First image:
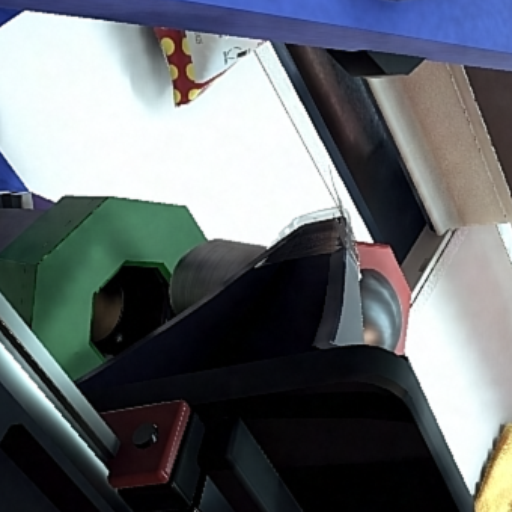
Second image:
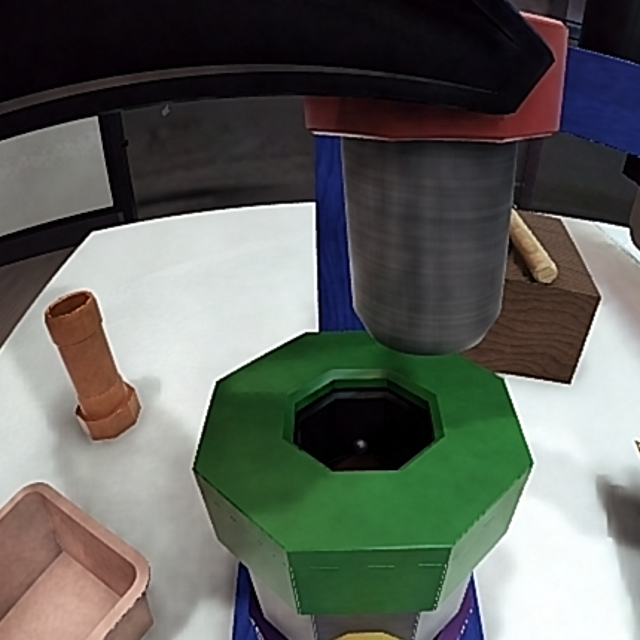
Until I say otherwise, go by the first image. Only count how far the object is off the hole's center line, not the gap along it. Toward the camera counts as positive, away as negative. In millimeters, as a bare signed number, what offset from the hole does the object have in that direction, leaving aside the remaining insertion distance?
-4

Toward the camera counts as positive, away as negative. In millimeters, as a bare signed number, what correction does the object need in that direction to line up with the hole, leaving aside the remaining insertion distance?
4

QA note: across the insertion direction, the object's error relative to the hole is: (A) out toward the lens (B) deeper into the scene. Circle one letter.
B

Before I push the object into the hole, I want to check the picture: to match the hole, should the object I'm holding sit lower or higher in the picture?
lower

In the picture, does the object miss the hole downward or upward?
It misses upward in the picture.

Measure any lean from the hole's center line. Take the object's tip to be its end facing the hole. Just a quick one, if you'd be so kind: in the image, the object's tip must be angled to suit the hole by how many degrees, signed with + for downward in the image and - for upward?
+3°

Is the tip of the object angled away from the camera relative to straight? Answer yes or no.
yes

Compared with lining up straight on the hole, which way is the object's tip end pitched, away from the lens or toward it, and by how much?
Away from the lens, 3°

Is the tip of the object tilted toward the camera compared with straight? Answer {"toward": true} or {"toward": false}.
{"toward": false}
